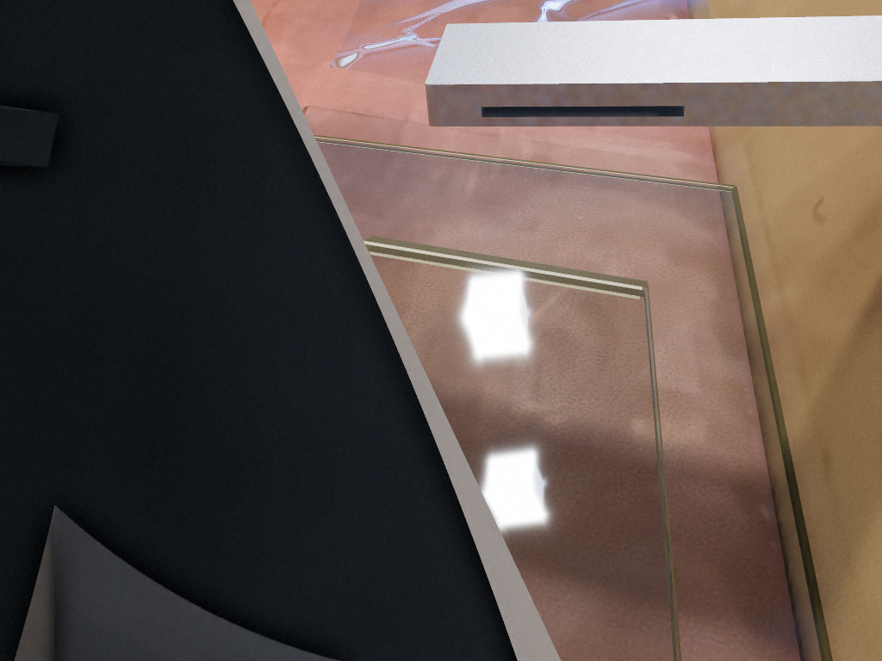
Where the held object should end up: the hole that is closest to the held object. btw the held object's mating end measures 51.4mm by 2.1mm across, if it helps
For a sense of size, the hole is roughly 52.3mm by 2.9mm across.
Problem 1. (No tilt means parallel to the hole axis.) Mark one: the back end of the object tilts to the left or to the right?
right
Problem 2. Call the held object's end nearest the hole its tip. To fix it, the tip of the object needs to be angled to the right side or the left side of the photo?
It needs to be angled to the right side.
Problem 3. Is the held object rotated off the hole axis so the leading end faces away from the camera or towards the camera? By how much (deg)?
0 deg
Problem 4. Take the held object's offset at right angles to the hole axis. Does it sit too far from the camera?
No.
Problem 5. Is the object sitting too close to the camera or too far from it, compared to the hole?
Too close
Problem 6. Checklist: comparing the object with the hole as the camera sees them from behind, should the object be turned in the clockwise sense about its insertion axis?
No
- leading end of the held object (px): x=505, y=260
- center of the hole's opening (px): x=580, y=111
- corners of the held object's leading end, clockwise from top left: x=367, y=235, x=647, y=277, x=644, y=286, x=367, y=244
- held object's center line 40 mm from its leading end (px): x=487, y=421
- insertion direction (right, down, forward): [0.15, -0.64, 0.75]
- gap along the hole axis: 91.4 mm
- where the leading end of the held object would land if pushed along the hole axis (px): x=542, y=47
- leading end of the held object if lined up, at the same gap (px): x=561, y=337
